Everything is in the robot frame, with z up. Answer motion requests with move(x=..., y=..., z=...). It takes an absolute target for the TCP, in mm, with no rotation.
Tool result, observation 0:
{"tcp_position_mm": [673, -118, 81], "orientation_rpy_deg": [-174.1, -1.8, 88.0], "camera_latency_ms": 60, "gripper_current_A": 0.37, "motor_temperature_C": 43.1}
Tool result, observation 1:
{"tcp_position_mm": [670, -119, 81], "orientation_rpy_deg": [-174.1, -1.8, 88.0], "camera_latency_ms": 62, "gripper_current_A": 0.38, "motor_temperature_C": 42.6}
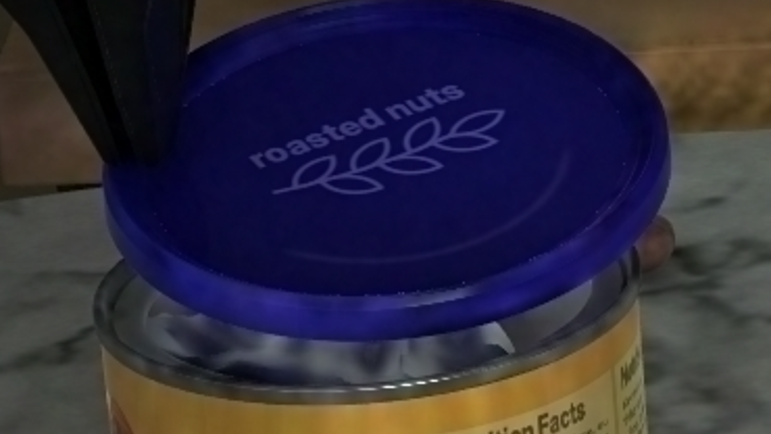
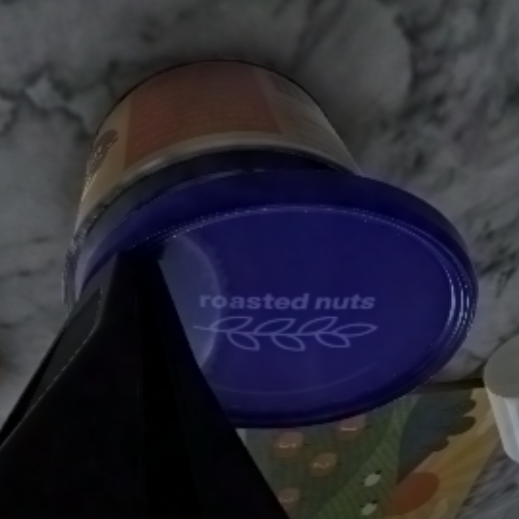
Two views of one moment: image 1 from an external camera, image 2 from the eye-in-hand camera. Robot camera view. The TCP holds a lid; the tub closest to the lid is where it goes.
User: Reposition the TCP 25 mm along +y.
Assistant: move(x=670, y=-94, z=81)

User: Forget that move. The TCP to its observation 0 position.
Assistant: move(x=673, y=-118, z=81)
